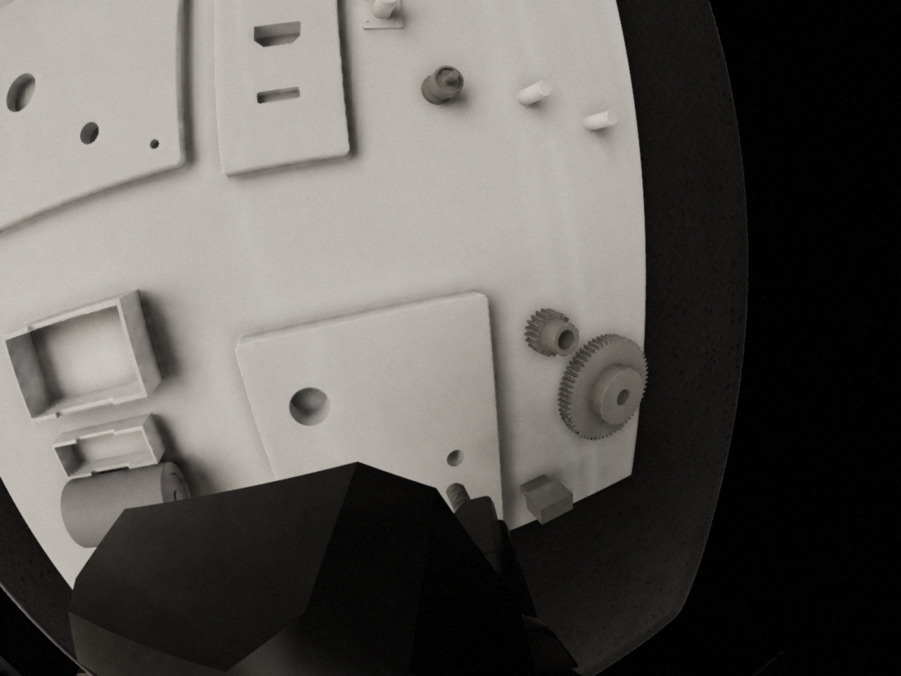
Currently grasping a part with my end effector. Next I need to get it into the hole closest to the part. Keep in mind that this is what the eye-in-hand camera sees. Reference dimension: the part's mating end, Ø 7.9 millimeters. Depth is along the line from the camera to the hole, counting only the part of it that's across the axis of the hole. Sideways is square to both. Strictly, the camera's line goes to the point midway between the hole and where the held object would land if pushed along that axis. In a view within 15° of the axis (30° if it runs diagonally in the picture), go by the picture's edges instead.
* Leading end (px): (455, 490)
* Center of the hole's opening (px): (456, 458)
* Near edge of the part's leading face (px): (450, 484)
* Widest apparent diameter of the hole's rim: 19 px
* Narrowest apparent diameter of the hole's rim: 15 px
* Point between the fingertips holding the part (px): (481, 510)
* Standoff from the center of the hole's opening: 25 mm
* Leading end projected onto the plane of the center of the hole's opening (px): (435, 459)
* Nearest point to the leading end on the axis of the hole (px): (478, 487)
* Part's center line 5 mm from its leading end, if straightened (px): (459, 496)
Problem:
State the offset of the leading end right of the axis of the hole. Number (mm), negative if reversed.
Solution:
-8
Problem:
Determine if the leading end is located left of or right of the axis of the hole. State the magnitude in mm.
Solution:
Left, 8 mm
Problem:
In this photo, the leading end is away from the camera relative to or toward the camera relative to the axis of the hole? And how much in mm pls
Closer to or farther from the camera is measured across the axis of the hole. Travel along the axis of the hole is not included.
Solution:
Toward, 6 mm
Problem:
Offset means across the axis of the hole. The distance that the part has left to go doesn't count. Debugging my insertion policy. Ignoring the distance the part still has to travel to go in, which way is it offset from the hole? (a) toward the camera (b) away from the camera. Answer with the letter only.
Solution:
a
